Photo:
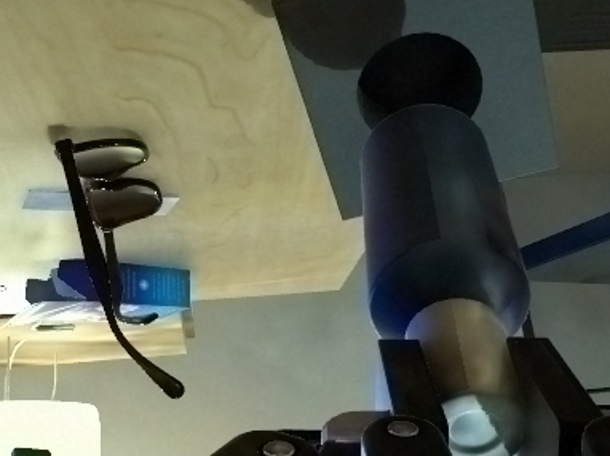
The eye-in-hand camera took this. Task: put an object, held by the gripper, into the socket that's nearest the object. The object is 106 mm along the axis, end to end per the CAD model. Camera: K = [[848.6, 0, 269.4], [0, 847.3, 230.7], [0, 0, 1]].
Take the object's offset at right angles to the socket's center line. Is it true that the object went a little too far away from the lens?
Yes

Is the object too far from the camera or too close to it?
Too far from the camera, by 6 mm.

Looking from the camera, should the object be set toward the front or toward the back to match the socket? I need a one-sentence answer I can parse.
It should be set toward the front.

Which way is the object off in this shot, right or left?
It's off to the left.

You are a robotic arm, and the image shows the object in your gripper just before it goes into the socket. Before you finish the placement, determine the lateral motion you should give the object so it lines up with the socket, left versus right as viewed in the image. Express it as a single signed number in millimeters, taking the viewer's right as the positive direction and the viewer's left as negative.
+4 mm

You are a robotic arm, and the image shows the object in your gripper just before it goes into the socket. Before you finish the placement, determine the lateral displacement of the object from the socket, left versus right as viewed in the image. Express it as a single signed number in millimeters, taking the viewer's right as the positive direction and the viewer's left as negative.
-4 mm
